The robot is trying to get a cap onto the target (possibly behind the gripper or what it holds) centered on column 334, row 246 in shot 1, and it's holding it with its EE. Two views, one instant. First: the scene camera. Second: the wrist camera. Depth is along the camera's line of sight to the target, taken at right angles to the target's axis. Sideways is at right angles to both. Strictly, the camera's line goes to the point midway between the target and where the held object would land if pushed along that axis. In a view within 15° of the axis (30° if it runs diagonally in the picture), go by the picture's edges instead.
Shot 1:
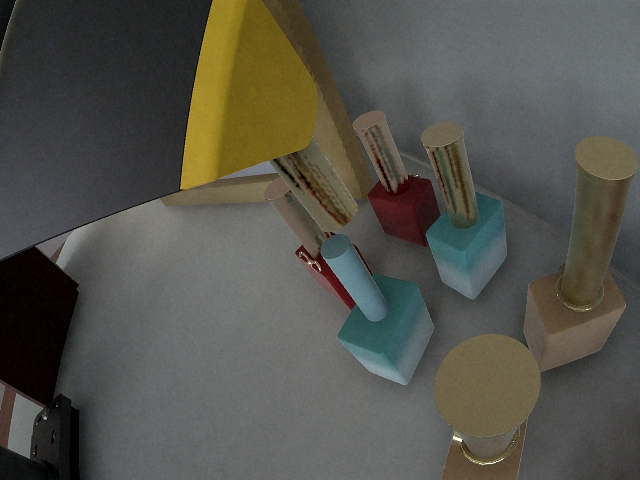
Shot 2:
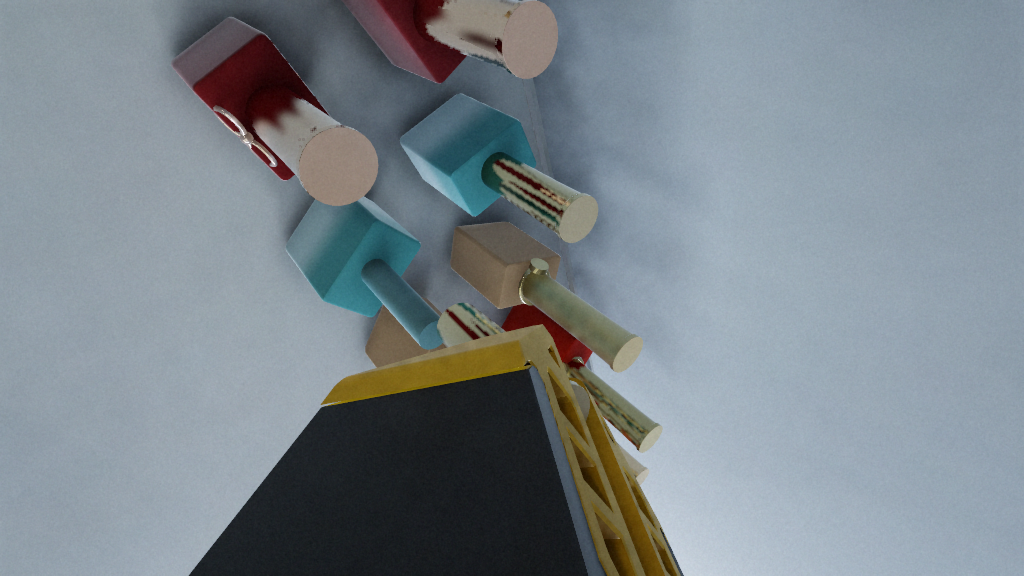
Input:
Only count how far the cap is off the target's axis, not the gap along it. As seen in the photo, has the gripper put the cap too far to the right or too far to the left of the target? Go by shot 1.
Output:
It has put it too far to the right.
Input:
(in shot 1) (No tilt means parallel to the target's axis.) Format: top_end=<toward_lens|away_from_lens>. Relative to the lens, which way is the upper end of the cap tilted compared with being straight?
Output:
top_end=away_from_lens
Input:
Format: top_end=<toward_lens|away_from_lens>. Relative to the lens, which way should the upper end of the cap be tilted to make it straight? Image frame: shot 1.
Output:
top_end=toward_lens
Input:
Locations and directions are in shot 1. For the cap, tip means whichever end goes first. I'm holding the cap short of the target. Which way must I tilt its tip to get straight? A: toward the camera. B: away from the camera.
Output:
B
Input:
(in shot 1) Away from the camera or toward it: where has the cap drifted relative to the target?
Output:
Away from it
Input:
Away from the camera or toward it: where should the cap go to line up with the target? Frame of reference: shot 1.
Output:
Toward it
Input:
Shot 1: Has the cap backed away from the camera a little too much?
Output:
Yes
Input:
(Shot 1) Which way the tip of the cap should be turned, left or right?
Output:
It should be turned to the left.
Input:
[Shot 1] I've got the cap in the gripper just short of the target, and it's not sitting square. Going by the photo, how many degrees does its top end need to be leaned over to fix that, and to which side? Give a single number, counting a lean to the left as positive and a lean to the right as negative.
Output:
-4°
